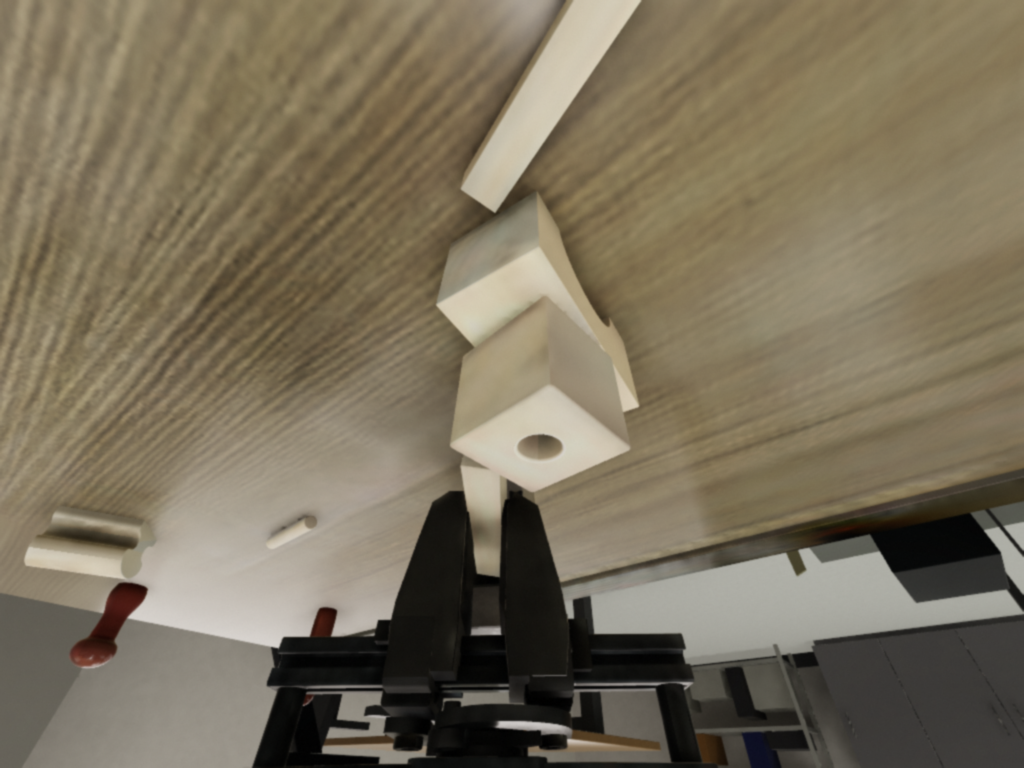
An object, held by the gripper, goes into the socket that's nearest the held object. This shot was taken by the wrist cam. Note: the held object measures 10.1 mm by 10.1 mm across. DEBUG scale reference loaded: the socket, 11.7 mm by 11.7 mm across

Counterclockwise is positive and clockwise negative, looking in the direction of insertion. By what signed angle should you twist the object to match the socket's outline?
+7°

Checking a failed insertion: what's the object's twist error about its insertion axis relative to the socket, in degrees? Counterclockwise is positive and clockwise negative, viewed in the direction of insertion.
-7°

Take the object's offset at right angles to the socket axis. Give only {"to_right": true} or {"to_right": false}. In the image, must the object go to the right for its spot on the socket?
{"to_right": false}

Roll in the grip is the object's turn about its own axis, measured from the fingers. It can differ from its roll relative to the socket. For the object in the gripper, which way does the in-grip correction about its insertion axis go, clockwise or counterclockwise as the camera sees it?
counterclockwise

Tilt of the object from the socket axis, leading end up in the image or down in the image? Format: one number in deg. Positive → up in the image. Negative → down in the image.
-2

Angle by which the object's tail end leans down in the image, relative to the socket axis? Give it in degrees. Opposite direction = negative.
-2

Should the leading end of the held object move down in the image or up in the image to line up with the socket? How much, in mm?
Down, 0.5 mm

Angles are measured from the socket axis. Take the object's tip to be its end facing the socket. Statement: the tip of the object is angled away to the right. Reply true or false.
false

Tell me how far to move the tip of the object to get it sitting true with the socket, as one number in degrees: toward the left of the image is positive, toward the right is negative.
-13°

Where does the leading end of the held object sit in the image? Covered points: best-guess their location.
[492, 562]

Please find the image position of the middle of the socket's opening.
[488, 567]

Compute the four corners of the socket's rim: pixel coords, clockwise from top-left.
[474, 553], [503, 551], [502, 583], [472, 585]

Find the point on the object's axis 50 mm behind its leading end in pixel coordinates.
[486, 491]

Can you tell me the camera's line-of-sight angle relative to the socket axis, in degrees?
26°

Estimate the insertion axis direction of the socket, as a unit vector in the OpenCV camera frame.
[0.23, 0.67, 0.70]

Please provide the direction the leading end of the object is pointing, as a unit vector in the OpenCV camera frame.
[0.00, 0.71, 0.70]

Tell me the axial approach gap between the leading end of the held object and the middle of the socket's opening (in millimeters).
3.8 mm

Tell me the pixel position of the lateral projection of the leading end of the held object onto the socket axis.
[485, 564]

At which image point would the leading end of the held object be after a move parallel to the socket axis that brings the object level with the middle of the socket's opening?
[495, 566]
